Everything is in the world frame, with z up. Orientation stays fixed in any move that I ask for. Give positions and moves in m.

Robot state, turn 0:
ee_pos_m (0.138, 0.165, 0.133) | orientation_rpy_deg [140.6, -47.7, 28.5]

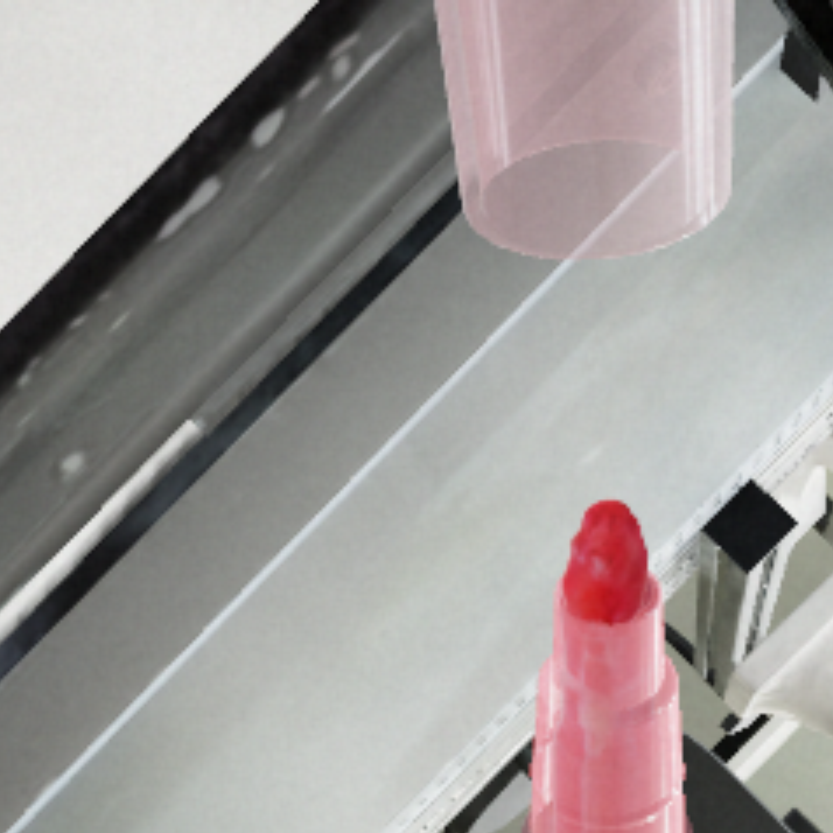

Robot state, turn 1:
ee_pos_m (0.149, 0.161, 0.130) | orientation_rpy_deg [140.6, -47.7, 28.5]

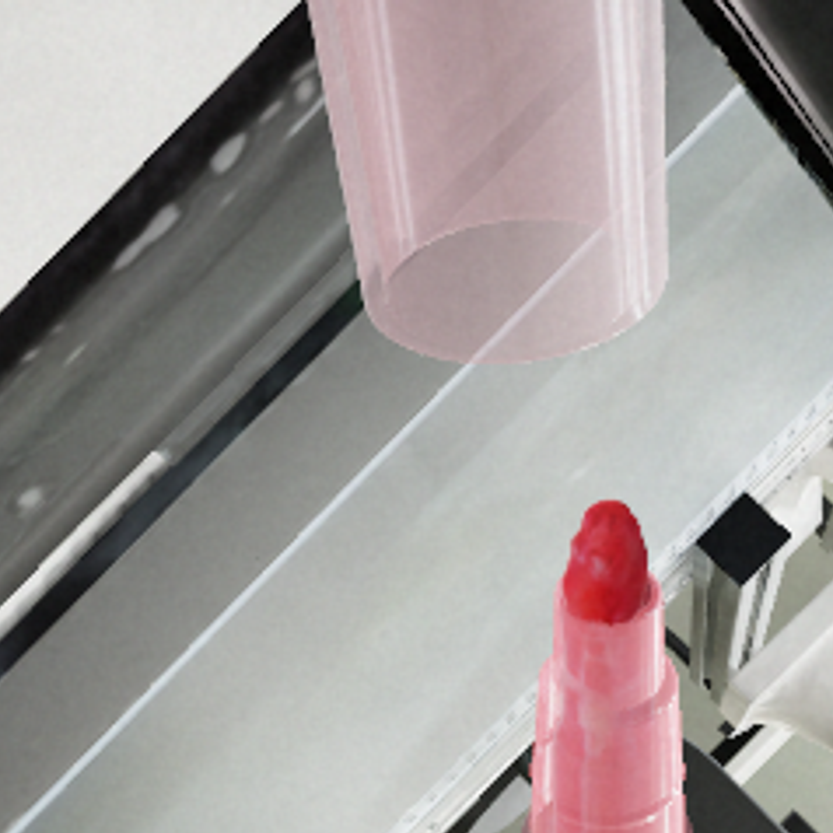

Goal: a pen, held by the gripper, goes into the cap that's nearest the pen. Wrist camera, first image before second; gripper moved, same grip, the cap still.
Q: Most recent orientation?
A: [140.6, -47.7, 28.5]
